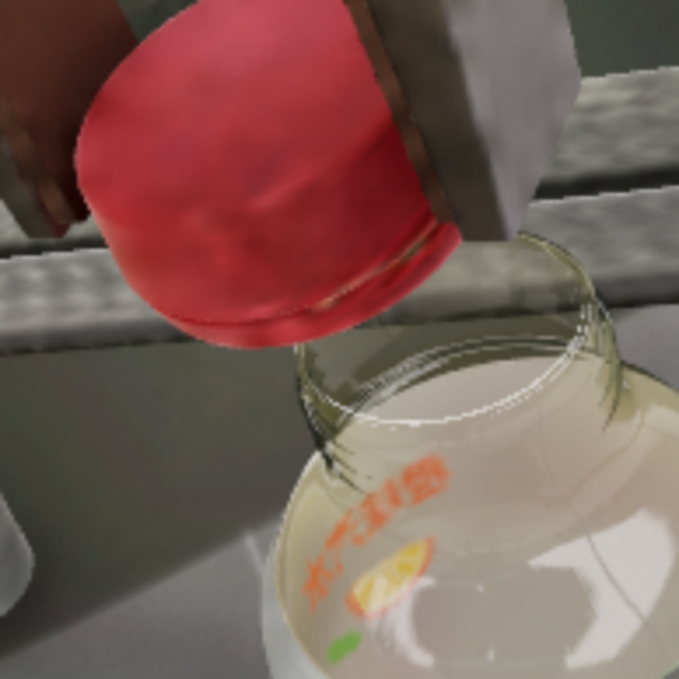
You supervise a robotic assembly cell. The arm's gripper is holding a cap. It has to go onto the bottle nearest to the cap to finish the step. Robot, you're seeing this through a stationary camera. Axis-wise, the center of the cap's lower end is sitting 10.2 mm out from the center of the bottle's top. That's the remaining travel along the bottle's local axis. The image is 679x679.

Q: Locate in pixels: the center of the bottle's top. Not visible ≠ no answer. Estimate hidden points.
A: (440, 321)
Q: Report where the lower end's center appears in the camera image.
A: (317, 210)
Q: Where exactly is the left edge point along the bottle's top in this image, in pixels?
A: (294, 367)
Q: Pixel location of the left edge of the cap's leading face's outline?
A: (152, 285)
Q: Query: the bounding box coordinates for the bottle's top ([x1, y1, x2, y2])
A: [294, 228, 597, 430]
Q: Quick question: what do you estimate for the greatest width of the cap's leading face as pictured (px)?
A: 375
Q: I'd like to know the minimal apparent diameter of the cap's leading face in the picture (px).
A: 232
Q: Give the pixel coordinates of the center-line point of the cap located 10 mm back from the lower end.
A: (277, 139)
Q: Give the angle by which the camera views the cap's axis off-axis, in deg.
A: 52
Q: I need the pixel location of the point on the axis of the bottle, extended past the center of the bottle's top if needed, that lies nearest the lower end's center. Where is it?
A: (415, 239)
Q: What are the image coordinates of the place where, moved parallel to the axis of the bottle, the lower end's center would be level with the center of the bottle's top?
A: (345, 288)
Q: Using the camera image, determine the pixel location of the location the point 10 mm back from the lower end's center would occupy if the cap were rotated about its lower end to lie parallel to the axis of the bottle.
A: (288, 129)
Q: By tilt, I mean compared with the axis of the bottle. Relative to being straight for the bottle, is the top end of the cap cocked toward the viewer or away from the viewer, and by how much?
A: Toward the viewer, 6°
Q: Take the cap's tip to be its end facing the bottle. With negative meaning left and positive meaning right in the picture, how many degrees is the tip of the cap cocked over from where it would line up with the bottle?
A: 8°
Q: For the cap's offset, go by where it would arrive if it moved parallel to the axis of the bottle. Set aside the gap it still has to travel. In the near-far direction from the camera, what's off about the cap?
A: It's too far from the camera.
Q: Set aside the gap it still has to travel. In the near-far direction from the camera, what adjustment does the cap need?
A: Move it nearer the camera.
